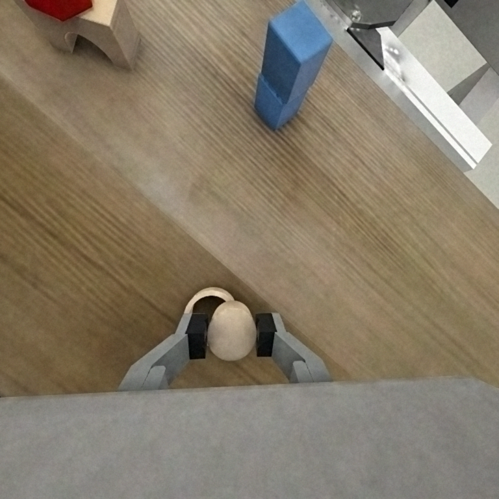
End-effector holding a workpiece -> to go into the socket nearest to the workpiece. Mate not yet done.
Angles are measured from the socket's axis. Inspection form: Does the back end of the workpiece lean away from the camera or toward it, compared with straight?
The back end leans 6° toward the camera.

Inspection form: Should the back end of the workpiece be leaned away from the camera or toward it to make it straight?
The back end should be leaned 6° away from the camera.

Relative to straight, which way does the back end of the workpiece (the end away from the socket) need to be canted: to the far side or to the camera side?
Far side

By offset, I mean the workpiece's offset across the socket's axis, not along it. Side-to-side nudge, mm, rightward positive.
-16.1 mm
